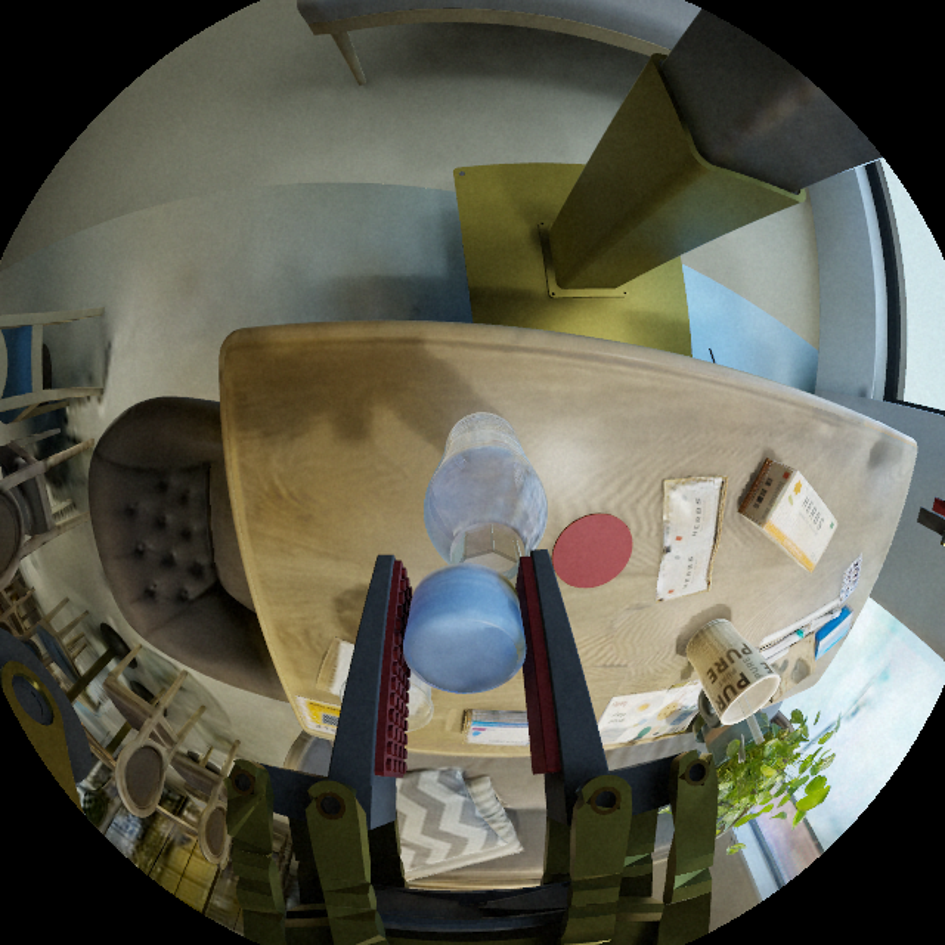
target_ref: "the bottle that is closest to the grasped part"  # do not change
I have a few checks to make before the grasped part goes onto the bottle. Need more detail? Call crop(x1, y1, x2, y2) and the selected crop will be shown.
crop(350, 450, 570, 670)
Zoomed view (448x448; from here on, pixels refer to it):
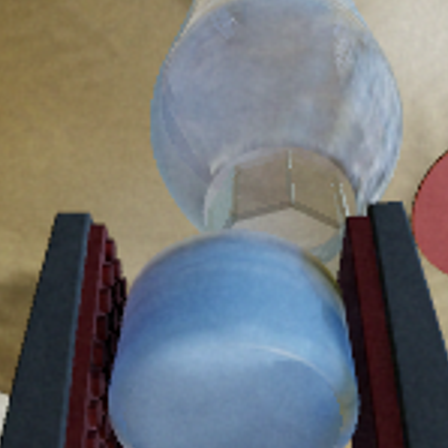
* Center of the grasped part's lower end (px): [235, 317]
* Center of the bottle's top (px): [281, 270]
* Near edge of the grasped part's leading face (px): [232, 225]
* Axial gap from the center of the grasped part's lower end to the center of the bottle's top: 14 mm
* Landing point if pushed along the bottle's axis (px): [237, 263]
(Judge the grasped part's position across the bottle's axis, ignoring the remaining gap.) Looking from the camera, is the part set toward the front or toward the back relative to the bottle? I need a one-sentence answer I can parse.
It is set toward the front.
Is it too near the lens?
Yes
